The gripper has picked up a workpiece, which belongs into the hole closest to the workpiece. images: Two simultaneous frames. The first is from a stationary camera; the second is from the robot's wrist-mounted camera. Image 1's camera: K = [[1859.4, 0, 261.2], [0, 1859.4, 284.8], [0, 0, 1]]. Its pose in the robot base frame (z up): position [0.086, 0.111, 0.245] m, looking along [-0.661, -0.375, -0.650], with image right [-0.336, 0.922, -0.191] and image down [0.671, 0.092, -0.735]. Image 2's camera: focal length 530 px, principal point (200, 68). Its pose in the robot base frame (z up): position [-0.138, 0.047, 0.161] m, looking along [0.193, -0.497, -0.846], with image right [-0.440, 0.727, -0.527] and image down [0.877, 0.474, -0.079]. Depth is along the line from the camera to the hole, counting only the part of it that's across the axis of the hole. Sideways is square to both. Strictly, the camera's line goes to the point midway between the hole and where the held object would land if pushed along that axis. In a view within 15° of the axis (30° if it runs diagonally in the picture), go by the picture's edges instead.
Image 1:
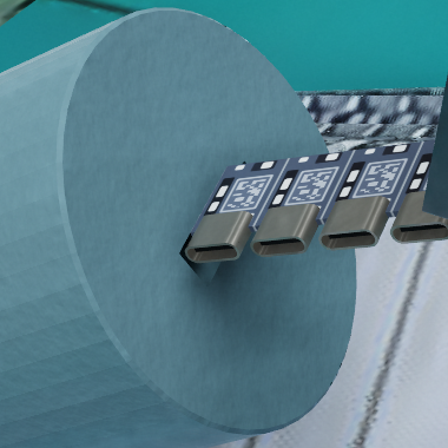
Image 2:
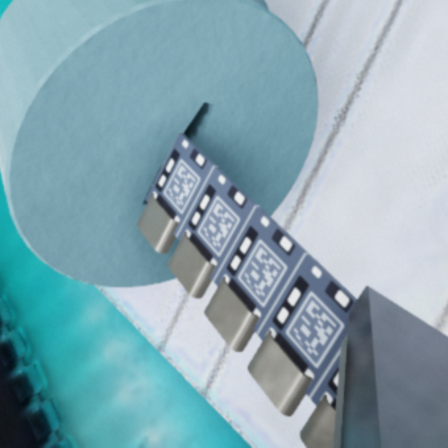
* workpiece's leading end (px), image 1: (204, 211)
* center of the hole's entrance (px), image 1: (221, 216)
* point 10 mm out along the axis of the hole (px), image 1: (272, 199)
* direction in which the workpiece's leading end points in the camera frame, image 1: [-0.85, 0.08, 0.51]
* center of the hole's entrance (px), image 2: (182, 156)
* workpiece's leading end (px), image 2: (158, 176)
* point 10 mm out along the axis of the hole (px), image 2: (204, 185)
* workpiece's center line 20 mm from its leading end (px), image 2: (223, 247)
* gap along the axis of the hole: 2 mm
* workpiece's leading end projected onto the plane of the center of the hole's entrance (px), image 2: (155, 170)
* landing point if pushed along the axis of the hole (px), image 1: (194, 214)
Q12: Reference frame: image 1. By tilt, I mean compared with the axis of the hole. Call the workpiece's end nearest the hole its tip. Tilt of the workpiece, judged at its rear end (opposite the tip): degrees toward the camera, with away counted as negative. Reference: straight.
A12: -6°
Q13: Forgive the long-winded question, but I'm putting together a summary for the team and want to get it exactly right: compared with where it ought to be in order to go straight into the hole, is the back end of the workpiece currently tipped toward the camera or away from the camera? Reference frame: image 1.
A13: Away
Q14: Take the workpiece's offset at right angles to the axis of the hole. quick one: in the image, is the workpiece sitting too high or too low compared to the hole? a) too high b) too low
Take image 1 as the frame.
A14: a
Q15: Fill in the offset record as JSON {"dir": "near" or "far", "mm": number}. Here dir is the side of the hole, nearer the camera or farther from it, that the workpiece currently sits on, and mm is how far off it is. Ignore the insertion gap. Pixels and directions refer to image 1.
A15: {"dir": "near", "mm": 6}
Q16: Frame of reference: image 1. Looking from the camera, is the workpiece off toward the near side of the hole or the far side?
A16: Near side
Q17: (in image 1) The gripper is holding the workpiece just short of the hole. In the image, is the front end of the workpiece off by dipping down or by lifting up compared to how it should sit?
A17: up
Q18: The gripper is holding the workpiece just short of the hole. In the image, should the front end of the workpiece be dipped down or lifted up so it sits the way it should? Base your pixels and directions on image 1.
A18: down
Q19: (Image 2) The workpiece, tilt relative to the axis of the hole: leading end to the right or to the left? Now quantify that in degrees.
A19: 7 degrees left
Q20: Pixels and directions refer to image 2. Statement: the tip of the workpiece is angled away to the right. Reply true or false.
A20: false
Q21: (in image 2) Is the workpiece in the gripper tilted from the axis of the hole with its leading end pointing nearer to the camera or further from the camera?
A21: nearer
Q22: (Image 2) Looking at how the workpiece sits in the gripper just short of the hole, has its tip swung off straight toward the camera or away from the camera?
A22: Its tip has swung 10° toward the camera.
